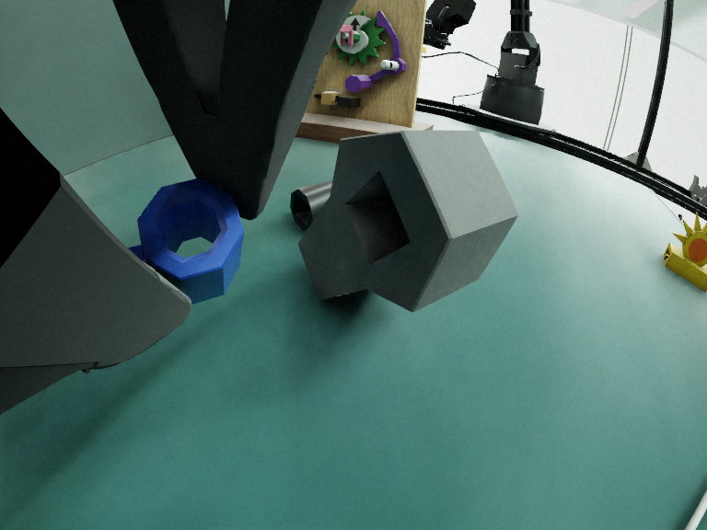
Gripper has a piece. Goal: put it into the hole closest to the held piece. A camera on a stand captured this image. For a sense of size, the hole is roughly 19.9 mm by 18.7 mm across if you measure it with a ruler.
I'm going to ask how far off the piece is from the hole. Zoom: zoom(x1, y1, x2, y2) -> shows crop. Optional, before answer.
zoom(100, 0, 530, 430)
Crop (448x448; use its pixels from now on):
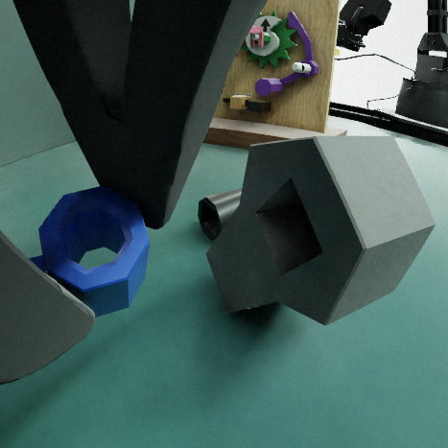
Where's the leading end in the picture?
(141, 244)
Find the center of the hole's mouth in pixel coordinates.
(285, 230)
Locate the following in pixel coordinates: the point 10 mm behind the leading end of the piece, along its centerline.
(92, 257)
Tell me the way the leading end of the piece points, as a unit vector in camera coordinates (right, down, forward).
[0.85, -0.27, 0.45]
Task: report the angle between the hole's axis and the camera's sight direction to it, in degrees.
55
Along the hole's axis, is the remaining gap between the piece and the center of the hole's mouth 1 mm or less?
no
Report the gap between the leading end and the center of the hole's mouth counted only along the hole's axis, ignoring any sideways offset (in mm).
35.0
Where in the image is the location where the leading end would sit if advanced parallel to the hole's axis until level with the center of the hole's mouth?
(287, 210)
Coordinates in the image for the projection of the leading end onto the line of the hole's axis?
(145, 268)
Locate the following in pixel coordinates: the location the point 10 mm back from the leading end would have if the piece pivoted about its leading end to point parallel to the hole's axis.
(92, 258)
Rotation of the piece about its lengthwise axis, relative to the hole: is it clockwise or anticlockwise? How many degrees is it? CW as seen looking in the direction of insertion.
5° anticlockwise
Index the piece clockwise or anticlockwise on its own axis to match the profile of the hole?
clockwise
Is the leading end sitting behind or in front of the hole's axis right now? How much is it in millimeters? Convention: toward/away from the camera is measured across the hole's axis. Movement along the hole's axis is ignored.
2.6 mm in front
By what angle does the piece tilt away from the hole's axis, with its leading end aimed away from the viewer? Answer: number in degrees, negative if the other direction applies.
-3
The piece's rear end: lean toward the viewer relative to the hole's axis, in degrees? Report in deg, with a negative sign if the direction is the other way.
-3
